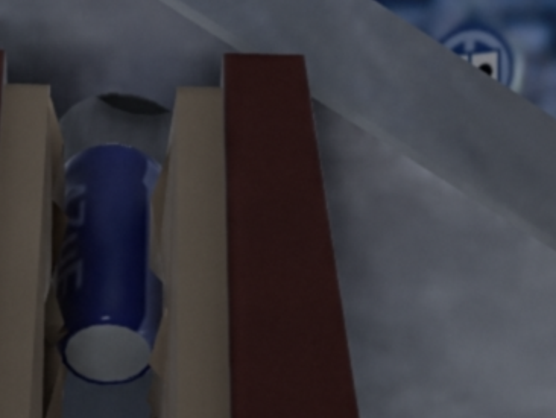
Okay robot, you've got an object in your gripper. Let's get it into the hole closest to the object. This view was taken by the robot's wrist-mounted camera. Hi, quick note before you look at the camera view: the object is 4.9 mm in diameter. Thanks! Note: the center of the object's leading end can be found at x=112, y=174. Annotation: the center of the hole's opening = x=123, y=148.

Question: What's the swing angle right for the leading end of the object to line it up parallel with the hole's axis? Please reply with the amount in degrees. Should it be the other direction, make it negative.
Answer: +8

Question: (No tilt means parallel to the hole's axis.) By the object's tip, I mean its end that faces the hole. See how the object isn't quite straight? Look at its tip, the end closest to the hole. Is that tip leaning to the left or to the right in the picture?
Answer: Left

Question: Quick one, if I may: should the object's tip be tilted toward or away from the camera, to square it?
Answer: Away

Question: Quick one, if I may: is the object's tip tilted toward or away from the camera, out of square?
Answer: Toward

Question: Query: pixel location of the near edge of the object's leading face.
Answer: x=121, y=136

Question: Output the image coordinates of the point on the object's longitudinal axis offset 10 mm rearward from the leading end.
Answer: x=108, y=337

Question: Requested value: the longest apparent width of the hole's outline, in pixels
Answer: 140

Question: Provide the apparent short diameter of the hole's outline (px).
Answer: 105

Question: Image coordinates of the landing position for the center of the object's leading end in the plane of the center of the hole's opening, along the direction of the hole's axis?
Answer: x=118, y=149
